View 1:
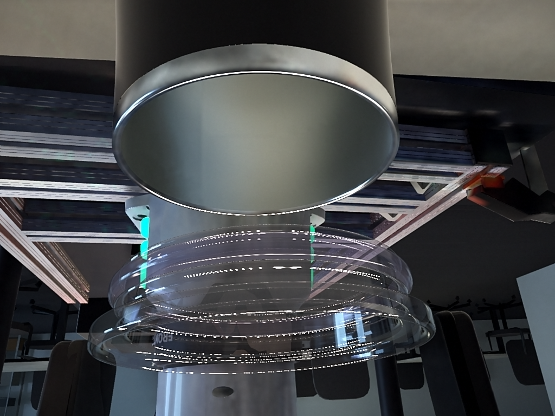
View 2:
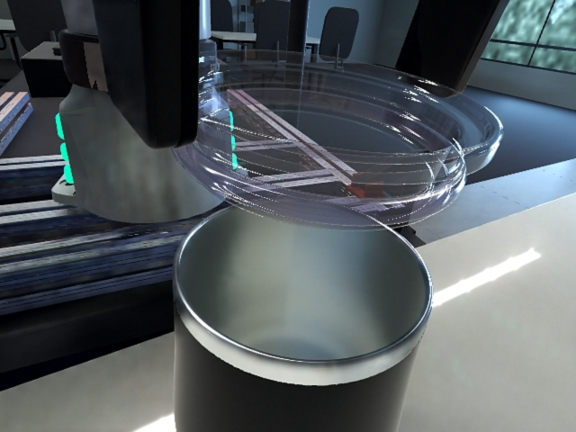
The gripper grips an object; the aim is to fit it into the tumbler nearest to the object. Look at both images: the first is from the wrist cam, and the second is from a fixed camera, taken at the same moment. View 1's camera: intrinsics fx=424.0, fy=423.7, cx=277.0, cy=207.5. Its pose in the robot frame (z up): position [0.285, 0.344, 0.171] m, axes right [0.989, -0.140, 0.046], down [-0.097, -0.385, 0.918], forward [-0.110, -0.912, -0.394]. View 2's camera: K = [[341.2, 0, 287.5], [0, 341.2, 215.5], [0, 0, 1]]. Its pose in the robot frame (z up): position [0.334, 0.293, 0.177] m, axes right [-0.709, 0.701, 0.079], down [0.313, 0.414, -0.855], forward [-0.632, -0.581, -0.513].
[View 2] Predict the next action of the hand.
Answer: Swing the object's back end 3 deg to the left and 4 deg away from the viewer, pivoting on its leading end. Then guide it straight in.
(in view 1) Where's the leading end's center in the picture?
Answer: [262, 281]
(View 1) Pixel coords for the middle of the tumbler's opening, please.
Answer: [258, 164]
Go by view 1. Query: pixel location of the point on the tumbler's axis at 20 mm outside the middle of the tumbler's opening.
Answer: [260, 230]
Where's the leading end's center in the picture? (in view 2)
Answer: [314, 152]
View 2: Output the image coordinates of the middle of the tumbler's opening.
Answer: [303, 255]
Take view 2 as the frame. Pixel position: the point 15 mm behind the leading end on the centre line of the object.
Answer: [325, 94]
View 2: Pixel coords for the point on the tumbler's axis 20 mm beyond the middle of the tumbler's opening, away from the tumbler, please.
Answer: [310, 199]
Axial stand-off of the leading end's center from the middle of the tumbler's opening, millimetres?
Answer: 33.8 mm
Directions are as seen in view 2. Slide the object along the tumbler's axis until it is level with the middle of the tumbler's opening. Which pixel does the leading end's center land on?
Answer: [302, 254]
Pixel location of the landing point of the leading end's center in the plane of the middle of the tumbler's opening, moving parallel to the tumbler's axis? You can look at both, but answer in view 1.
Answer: [258, 165]
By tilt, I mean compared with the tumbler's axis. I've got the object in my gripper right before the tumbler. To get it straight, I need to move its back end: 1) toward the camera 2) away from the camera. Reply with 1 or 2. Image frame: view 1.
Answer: 2
